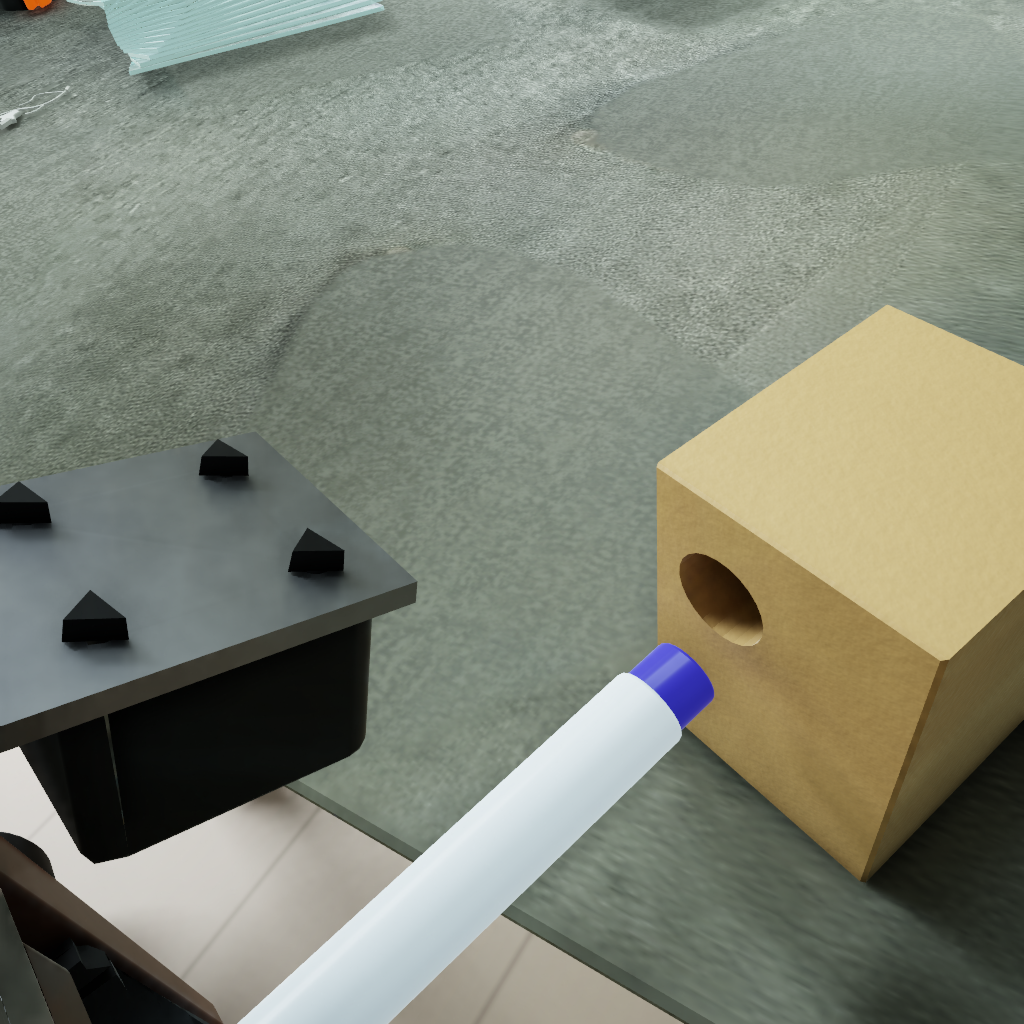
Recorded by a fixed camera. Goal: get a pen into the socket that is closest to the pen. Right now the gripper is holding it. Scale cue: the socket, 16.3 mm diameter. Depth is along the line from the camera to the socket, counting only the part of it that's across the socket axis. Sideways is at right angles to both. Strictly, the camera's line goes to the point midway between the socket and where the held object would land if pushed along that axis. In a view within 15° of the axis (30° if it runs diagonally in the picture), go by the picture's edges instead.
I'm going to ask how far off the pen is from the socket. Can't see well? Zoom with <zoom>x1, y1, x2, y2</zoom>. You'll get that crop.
<zoom>350, 420, 890, 960</zoom>
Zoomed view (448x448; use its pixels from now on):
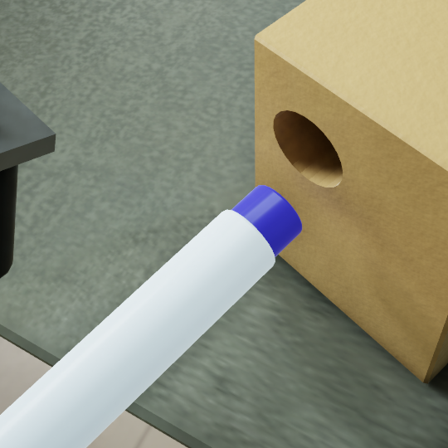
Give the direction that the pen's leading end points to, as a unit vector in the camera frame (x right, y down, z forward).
[0.74, -0.60, 0.30]
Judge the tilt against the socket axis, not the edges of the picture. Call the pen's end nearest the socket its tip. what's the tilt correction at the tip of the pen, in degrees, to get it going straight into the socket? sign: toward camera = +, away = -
-5°
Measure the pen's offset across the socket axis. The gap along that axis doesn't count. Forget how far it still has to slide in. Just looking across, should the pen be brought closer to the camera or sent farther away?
closer
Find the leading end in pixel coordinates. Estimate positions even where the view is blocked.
(280, 207)
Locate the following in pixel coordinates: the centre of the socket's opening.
(306, 149)
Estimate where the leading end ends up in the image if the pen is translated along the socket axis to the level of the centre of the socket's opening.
(310, 183)
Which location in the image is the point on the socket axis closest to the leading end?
(275, 173)
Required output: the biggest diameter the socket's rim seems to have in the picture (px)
94 px
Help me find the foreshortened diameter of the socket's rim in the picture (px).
44 px
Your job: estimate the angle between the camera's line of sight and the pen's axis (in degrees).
71°
